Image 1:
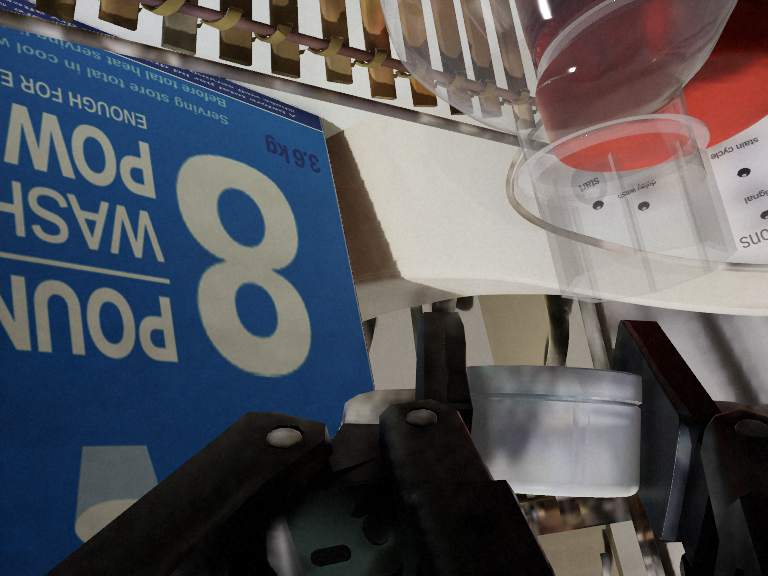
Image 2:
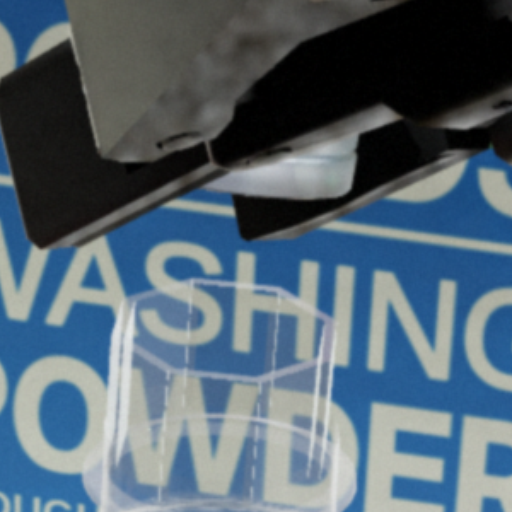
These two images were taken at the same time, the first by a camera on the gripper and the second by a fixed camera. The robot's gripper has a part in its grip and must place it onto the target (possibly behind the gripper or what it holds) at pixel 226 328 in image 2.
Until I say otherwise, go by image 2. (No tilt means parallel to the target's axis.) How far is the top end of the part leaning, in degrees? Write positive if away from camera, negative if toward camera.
+15°

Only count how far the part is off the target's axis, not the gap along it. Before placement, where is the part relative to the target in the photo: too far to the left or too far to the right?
It's too far to the left.

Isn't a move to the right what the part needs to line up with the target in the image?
Yes

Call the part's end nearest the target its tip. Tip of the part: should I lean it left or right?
Right.

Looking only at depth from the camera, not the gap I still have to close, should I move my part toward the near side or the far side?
Toward the near side.

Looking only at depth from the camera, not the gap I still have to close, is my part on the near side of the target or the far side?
It's on the far side.

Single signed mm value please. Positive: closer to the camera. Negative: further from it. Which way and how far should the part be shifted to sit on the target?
23.8
